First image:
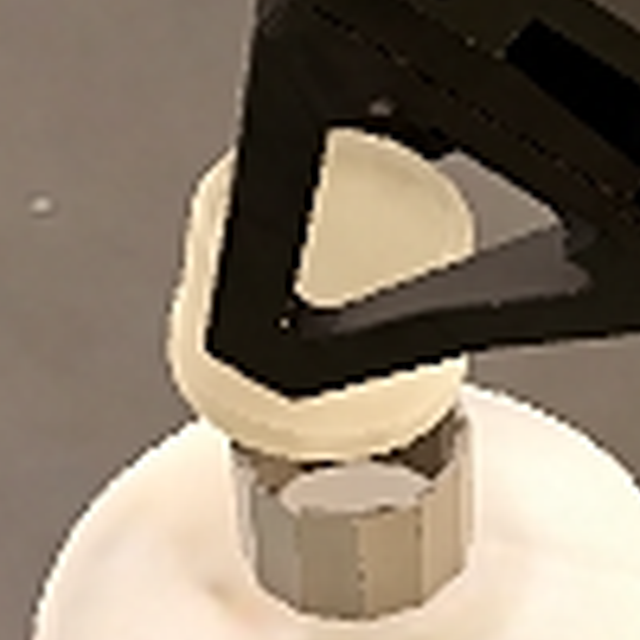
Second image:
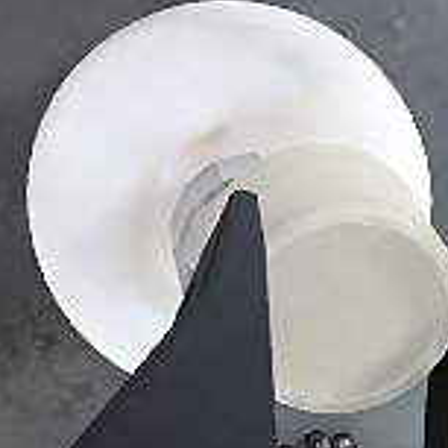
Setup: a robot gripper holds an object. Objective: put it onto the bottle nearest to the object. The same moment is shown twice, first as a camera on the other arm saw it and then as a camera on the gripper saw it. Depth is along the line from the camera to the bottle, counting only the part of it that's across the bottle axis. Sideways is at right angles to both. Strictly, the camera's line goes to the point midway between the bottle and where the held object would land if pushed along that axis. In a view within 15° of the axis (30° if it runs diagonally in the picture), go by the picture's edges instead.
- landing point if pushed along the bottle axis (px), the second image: [310, 241]
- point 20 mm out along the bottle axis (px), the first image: [343, 325]
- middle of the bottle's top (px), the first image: [350, 432]
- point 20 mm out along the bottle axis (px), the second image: [281, 293]
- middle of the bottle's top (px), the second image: [263, 258]
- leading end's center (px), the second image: [317, 250]
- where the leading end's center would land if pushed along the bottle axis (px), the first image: [320, 389]
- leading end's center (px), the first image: [318, 356]
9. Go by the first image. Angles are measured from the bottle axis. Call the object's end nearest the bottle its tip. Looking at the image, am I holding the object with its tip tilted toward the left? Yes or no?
Yes
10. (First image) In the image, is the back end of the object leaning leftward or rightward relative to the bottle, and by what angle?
Rightward, 8°
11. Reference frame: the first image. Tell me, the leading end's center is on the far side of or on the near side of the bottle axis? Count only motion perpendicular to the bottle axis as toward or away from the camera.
far side
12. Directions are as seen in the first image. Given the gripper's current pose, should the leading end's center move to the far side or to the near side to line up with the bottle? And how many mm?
near side, 8.5 mm
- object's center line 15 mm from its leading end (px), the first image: [328, 277]
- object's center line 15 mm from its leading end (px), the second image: [332, 288]
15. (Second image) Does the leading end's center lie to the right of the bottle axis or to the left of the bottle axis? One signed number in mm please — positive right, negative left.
9.0
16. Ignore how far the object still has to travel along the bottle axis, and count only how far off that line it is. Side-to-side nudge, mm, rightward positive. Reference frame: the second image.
-9.0 mm
